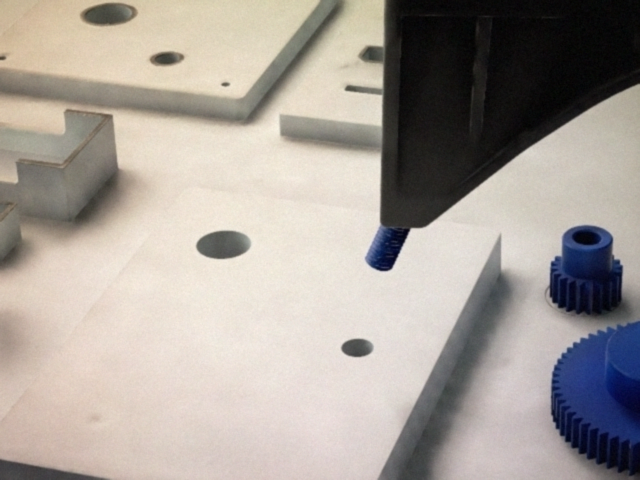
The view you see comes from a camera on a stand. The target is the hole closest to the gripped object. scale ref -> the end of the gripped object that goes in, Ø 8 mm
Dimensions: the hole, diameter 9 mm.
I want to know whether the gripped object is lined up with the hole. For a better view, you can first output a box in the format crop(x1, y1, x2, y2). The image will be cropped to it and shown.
crop(300, 230, 490, 420)
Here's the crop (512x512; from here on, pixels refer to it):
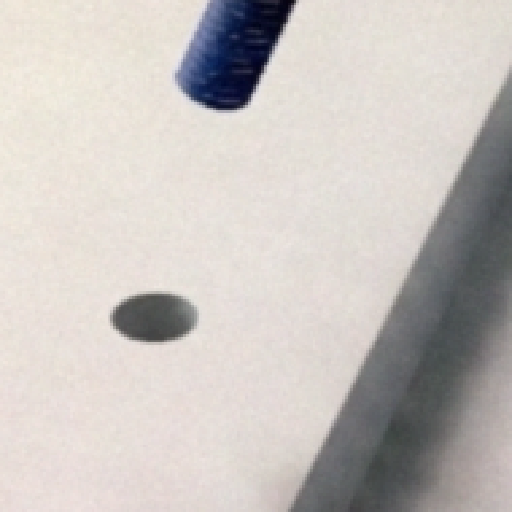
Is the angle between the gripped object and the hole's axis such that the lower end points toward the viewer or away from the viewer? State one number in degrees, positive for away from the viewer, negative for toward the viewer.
+2
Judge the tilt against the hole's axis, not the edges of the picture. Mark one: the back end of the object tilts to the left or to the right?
right
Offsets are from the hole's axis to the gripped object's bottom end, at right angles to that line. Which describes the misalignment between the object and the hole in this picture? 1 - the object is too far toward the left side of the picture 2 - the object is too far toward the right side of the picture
2
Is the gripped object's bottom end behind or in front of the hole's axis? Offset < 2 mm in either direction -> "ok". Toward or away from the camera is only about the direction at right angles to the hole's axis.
ok
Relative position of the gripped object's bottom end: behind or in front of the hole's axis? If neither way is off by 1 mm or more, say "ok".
ok
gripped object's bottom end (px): x=212, y=88
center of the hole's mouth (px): x=155, y=316
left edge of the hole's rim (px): x=112, y=318
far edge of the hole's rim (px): x=154, y=292
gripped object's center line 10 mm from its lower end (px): x=248, y=11
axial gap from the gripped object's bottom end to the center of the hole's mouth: 28.2 mm
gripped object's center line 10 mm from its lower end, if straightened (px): x=209, y=4
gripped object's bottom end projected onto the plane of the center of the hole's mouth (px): x=218, y=318
